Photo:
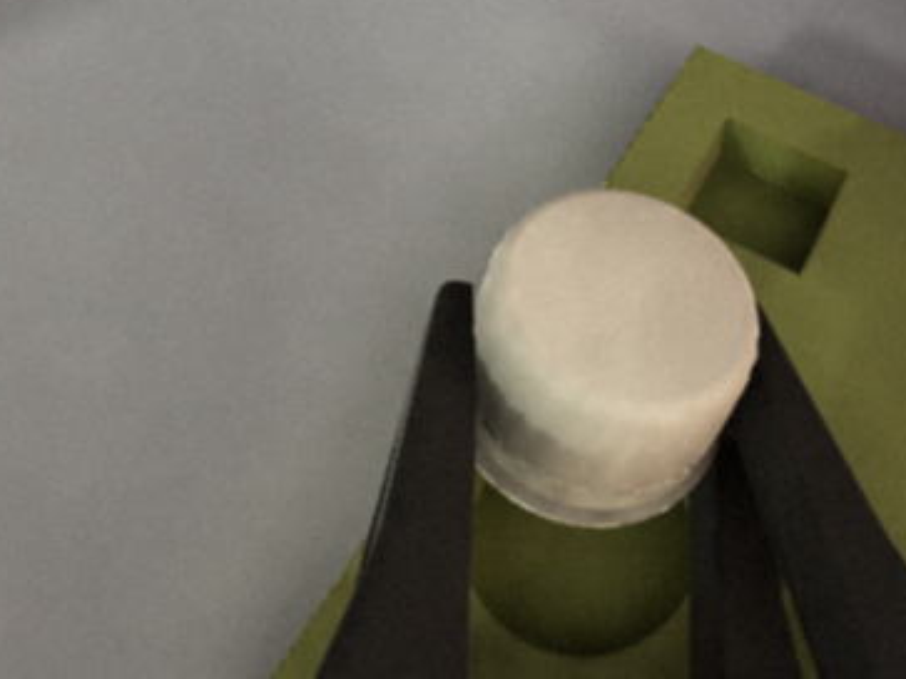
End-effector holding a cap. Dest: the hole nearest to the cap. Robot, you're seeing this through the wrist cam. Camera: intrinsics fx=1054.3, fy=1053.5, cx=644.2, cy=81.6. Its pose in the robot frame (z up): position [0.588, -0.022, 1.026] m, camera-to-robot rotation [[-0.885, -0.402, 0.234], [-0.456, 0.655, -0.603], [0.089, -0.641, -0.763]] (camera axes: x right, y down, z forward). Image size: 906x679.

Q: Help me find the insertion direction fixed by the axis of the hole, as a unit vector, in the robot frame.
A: [0.00, 0.00, -1.00]
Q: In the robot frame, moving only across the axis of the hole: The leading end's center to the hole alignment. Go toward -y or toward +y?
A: +y
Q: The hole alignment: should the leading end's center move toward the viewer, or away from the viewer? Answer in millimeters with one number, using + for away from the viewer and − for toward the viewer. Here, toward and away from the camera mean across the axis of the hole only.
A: -4.6
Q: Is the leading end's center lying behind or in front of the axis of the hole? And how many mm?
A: Behind, 4.6 mm
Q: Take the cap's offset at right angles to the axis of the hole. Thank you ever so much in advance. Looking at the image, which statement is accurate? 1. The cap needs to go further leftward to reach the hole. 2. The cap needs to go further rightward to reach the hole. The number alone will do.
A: 2
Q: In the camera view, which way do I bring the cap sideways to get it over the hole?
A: To the right
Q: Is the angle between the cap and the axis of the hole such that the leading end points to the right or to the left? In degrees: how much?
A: Left, 10°
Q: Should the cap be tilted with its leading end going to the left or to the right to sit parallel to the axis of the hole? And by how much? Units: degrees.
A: Right, 10°
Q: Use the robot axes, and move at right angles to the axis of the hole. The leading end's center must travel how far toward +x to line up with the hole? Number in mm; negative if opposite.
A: -3.4
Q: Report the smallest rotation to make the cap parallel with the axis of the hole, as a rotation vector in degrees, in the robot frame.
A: [-12, 6, 0]
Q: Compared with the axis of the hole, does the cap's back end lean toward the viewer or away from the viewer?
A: Away
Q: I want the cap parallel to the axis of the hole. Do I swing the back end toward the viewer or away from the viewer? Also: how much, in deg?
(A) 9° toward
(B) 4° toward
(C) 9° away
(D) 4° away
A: A
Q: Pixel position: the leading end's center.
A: (585, 392)
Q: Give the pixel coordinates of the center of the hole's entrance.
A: (583, 519)
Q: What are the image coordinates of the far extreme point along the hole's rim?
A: (598, 401)
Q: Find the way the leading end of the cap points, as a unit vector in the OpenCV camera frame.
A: [-0.28, 0.72, 0.64]
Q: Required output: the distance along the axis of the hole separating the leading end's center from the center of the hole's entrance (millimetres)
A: 30.6 mm
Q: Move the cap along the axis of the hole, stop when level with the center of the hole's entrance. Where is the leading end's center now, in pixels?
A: (575, 483)
